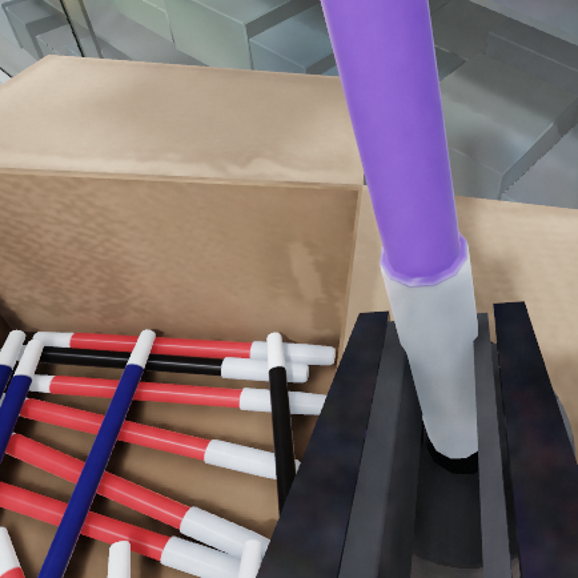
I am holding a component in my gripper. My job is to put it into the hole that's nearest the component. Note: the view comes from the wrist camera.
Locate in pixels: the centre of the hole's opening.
[461, 434]
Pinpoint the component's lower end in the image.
[458, 435]
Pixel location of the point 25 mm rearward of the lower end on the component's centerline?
[439, 335]
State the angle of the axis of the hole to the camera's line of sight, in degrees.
23.6°
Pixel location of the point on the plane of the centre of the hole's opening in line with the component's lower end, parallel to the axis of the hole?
[458, 438]
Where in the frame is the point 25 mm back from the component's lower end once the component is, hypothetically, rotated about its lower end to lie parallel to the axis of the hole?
[479, 349]
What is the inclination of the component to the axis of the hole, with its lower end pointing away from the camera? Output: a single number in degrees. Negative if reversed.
-1.4
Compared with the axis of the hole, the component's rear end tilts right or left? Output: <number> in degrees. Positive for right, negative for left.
-11.8
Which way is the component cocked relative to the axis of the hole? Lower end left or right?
Right
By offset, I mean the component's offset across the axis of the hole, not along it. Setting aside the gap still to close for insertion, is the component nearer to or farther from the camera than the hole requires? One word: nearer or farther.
nearer
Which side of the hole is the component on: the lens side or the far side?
the lens side
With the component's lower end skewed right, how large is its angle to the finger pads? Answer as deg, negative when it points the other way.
+0.2
